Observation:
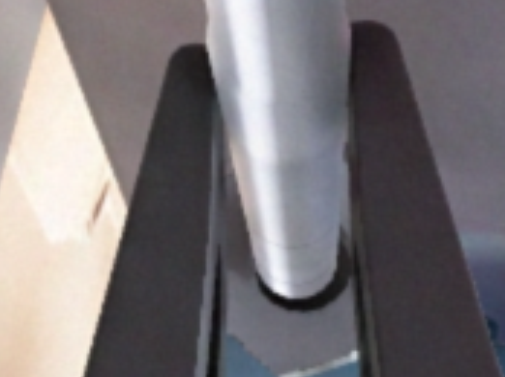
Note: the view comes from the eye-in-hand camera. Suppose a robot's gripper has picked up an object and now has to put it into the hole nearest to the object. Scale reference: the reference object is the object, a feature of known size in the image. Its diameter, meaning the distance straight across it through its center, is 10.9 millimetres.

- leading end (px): (296, 257)
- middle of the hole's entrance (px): (300, 258)
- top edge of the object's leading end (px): (294, 216)
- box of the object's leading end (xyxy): [255, 217, 336, 298]
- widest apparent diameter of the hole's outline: 108 px
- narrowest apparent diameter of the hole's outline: 103 px
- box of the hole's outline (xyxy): [248, 205, 353, 311]
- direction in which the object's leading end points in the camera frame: [0.12, 0.36, 0.92]
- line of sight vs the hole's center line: 5°
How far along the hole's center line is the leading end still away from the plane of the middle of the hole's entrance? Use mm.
Hard to tell when looking along the axis: about 0 to 21 mm. A side view would settle it.
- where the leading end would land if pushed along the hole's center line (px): (296, 259)
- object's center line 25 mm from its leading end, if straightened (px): (290, 238)
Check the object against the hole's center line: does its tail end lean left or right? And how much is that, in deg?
1° right
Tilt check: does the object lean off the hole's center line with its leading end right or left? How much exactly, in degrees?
1° left
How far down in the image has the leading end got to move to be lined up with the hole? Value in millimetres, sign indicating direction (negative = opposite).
-0.1
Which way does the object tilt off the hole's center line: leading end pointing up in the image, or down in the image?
down
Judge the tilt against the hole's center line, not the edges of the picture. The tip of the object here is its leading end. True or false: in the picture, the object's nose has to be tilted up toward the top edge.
True
